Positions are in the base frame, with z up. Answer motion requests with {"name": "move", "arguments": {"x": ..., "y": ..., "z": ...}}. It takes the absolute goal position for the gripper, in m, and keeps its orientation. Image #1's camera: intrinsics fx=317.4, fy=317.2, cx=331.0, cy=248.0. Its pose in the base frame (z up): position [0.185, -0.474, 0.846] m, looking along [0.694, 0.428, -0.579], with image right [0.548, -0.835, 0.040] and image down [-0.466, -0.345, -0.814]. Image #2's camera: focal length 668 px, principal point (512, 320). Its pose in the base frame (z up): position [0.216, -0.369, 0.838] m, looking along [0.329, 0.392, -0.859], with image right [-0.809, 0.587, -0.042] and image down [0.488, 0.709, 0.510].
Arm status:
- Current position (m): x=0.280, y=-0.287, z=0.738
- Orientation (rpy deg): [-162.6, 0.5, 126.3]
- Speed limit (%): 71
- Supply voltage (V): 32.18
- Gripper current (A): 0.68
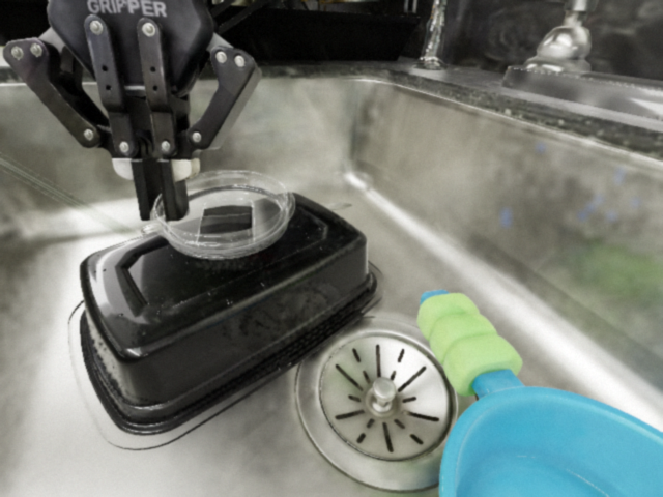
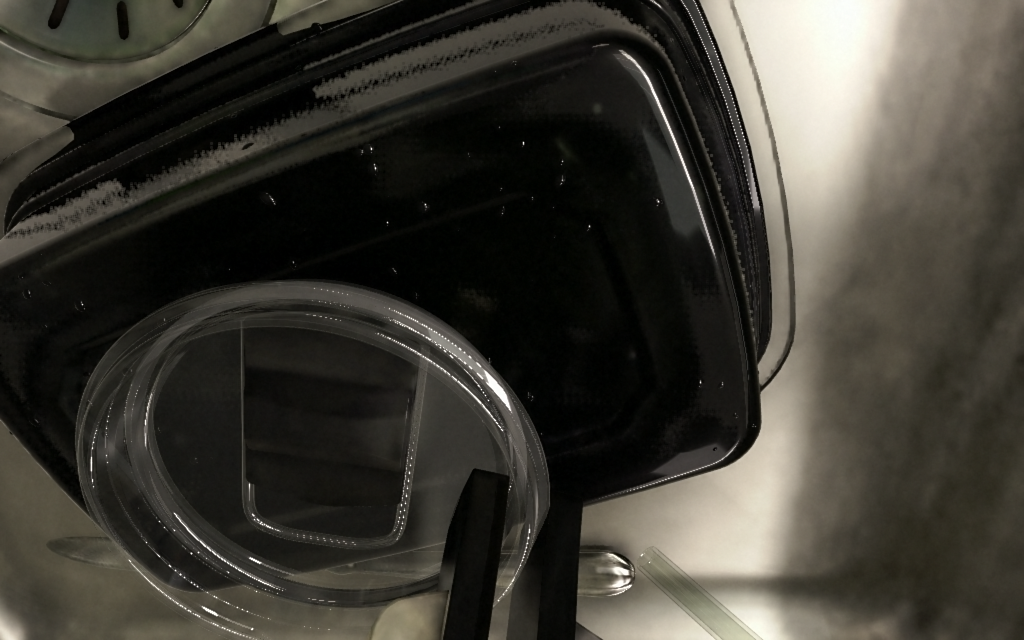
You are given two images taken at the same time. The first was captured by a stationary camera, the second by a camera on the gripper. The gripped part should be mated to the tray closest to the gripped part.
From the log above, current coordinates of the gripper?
x=0.280, y=-0.287, z=0.738
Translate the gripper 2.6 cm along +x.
{"name": "move", "arguments": {"x": 0.306, "y": -0.287, "z": 0.738}}
